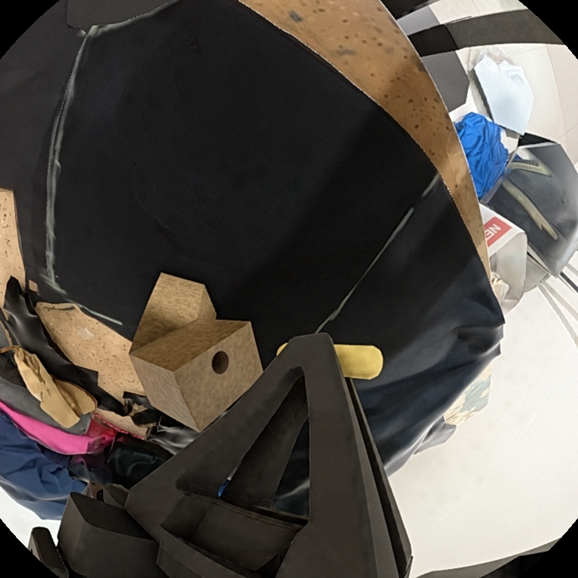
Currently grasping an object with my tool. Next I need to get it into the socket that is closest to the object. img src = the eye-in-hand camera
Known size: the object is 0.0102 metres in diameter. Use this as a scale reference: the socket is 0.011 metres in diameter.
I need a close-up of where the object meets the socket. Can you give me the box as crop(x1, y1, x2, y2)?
crop(160, 240, 410, 490)
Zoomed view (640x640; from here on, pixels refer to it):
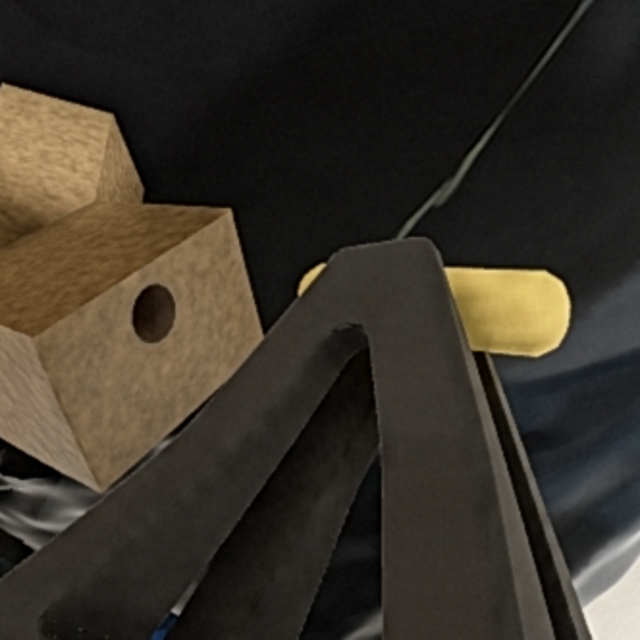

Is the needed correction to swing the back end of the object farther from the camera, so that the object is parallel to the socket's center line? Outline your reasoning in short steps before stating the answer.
If it were straight, the object would be seen about 58° from end-on
It's seen about 51° from end-on
Its back end leans 58 - 51 = 7° closer to the camera, so its leading end points farther from the camera
So: yes
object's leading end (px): x=310, y=293
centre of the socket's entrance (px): x=154, y=313
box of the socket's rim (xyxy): [131, 283, 175, 343]
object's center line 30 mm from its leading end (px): x=494, y=310
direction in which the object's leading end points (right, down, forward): [-0.79, 0.07, 0.61]
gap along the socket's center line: 32.5 mm
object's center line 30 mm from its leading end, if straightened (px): x=504, y=311
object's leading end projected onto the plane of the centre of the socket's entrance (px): x=158, y=273
